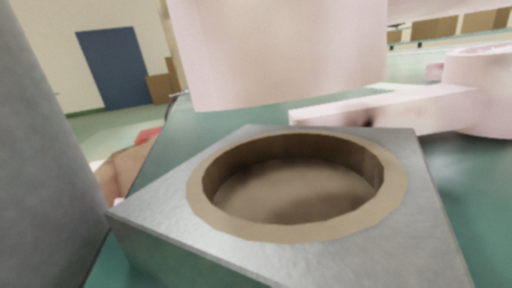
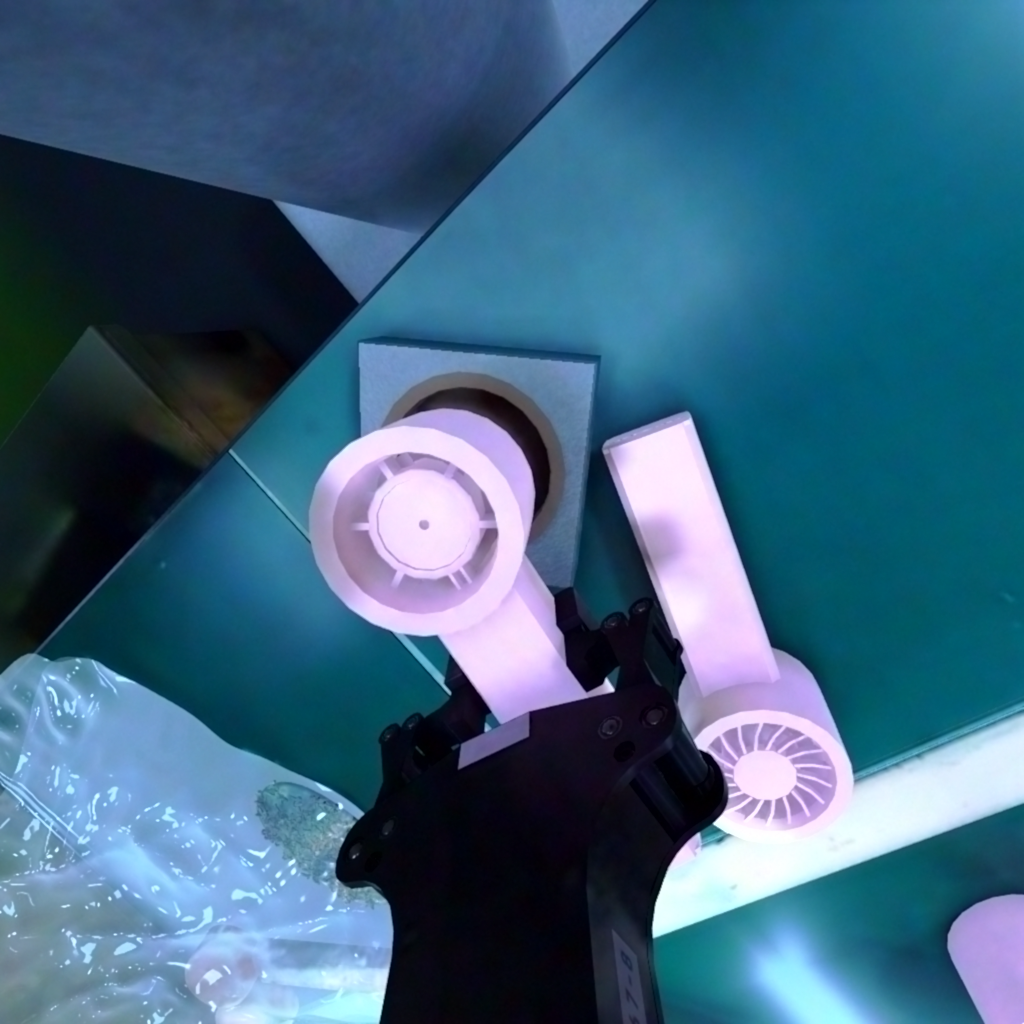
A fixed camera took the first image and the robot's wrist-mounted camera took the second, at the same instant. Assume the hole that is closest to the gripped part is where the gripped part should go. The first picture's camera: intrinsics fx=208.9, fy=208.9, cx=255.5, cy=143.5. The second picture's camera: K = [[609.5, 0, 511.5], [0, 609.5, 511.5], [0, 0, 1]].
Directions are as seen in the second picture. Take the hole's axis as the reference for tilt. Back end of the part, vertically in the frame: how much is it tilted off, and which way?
4°, up
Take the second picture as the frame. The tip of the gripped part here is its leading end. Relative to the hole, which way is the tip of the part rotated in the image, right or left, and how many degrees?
Left, 5 degrees
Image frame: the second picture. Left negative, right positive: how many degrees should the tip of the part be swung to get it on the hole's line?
5°
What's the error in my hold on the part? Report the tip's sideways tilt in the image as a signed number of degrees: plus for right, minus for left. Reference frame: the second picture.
-5°
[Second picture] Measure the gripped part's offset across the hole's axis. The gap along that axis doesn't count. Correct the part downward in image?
No
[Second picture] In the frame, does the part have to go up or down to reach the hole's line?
It has to go up in the frame.
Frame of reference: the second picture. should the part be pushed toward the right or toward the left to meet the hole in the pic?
toward the left
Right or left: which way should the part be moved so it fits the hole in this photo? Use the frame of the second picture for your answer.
left
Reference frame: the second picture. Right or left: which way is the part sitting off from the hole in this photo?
right
